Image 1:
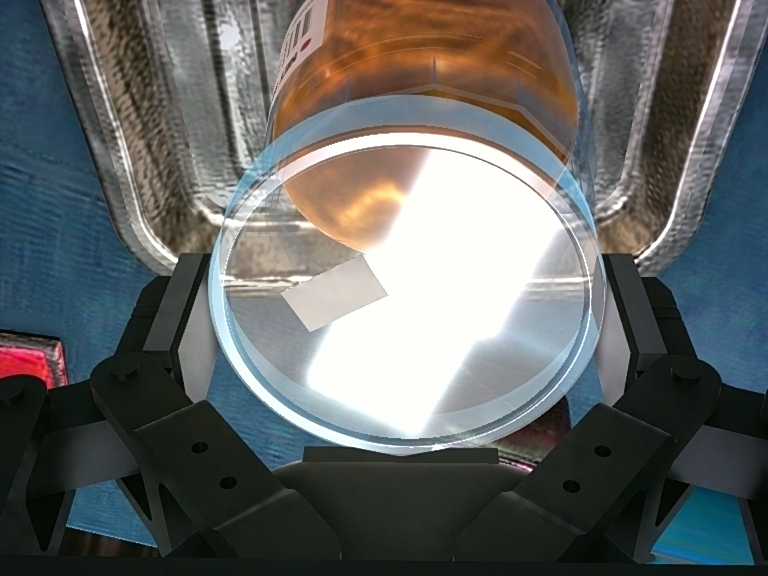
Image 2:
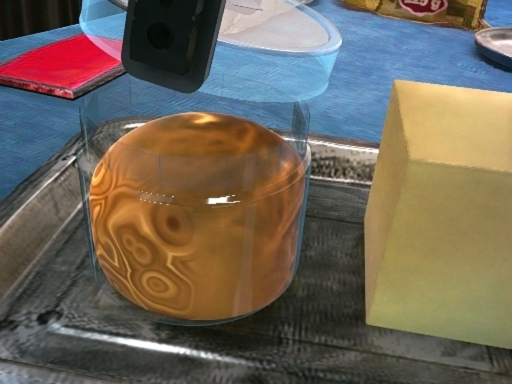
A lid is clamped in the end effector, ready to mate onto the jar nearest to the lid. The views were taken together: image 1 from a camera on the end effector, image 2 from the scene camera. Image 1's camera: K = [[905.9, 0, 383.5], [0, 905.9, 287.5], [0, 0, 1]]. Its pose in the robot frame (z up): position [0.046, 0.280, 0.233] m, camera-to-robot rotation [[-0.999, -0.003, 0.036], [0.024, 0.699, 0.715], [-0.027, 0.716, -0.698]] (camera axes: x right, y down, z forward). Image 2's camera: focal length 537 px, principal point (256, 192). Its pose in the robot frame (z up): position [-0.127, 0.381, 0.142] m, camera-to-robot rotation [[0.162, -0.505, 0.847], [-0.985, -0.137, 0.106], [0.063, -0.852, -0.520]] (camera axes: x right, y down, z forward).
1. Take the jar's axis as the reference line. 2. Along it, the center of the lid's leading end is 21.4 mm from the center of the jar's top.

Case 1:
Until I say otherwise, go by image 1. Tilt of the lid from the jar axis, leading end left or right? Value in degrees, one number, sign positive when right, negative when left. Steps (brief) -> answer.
Leading end at (407, 273)
10 mm back along its center line: (405, 299)
If it were straight, that would be at (406, 306)
The difference has a component of 0.6 px left
At about 4.69 px/mm, that's 0.6 / 4.69 = 0.1 mm
Its tail end leans asin(0.1 / 10) = 1° that way, so its leading end points right
Answer: 1
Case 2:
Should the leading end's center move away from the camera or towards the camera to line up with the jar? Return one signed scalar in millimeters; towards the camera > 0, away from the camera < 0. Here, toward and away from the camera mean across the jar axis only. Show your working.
Image 1: leading end at (407, 273), jar at (427, 221)
Image 2: leading end at (210, 43), jar at (196, 107)
Let g be the gap along the axis, d the offset away from image 1's camera, and s the offset to the right in image 1
s ≈ -4.7 mm
In image 1 it looks 11.6 mm out along the axis: 0.66 g + 0.75 d + 0.01 s = 11.6
In image 2 it looks 4.4 mm across the axis (right is positive): -0.97 d - 0.25 s = 4.4
Solving: g = 21.4 mm, d = -3.3 mm
Answer: -3.3
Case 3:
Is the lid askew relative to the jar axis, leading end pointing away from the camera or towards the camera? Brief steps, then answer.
If it were straight, the lid would be seen about 45° from end-on
It's seen about 33° from end-on
Its tail end leans 45 - 33 = 12° towards the camera, so its leading end points away from the camera
Answer: away
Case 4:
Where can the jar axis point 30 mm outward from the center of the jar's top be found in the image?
(428, 312)
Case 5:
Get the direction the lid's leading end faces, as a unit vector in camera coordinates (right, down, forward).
[0.04, -0.55, 0.83]
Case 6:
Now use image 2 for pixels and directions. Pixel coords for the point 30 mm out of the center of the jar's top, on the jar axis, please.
(196, 19)
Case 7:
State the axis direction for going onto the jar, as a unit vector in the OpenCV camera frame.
[-0.06, 0.85, 0.52]
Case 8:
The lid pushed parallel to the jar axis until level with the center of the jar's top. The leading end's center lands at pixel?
(209, 103)
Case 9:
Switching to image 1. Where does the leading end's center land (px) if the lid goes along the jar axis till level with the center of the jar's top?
(407, 210)
